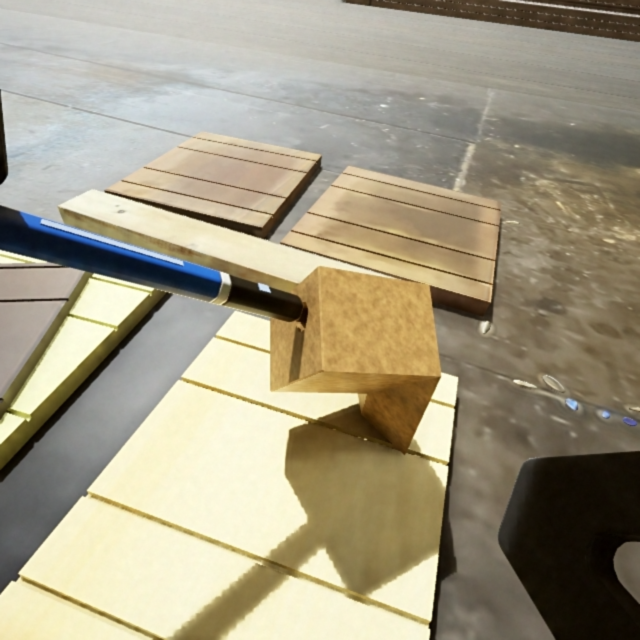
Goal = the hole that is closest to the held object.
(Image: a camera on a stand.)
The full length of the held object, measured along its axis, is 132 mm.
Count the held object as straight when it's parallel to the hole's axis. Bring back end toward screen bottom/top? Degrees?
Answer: Toward screen bottom, 7°

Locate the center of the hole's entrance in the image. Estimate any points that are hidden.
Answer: (301, 316)

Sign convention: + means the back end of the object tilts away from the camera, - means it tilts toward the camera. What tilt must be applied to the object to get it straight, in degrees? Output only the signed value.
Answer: +11

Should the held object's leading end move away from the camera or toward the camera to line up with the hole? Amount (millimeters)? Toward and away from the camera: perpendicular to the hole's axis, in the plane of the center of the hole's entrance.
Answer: Toward, 0.4 mm

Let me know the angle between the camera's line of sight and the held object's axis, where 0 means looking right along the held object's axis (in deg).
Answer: 57°

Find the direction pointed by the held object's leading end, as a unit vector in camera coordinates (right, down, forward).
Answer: [0.78, 0.21, 0.59]

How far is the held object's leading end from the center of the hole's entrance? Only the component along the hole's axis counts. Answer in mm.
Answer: 1.0 mm

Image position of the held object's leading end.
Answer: (298, 310)

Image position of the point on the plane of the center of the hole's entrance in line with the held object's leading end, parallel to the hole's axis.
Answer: (301, 310)
